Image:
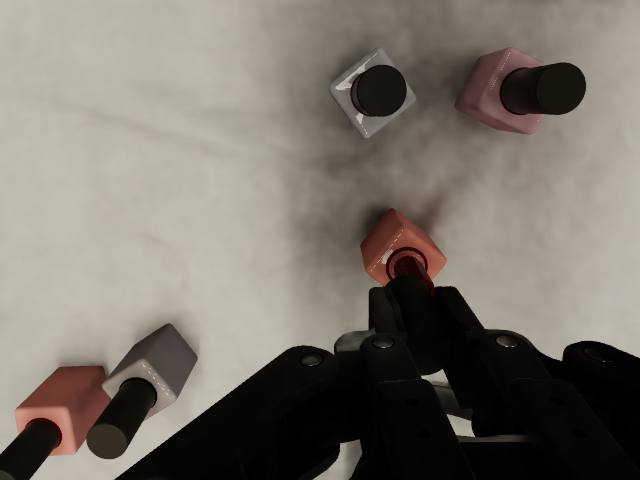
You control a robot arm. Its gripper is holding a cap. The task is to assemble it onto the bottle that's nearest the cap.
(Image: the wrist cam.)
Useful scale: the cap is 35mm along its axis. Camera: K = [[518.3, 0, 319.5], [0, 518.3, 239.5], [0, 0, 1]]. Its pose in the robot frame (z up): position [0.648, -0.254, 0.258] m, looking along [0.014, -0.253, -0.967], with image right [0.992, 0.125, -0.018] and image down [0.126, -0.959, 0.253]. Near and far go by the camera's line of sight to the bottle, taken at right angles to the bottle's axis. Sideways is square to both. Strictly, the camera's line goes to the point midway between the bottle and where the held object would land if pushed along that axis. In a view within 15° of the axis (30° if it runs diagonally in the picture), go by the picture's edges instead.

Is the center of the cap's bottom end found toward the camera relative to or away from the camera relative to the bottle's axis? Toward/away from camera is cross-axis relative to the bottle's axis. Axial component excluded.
toward

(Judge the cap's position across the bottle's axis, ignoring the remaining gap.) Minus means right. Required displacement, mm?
-4.8 mm

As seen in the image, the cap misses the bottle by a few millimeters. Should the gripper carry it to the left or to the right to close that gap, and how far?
To the right, 4.8 mm

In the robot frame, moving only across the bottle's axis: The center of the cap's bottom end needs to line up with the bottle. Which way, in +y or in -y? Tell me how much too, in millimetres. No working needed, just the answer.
-y, 2.6 mm

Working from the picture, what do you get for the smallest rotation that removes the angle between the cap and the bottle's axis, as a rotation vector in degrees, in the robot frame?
[-7, -2, 0]

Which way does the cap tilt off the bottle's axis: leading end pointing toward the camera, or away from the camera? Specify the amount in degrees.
toward, 7 deg

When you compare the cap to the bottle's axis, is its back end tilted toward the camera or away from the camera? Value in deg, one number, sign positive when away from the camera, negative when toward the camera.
7

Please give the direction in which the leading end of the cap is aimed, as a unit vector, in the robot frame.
[-0.03, 0.12, -0.99]

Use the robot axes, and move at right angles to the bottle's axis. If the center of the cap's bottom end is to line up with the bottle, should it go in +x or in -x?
+x
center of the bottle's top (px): (419, 293)
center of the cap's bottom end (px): (405, 296)
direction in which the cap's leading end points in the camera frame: [0.00, -0.37, 0.93]
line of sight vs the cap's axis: 29 deg
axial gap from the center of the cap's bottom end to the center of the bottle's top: 12.4 mm
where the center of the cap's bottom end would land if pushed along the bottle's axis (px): (400, 284)
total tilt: 7 deg
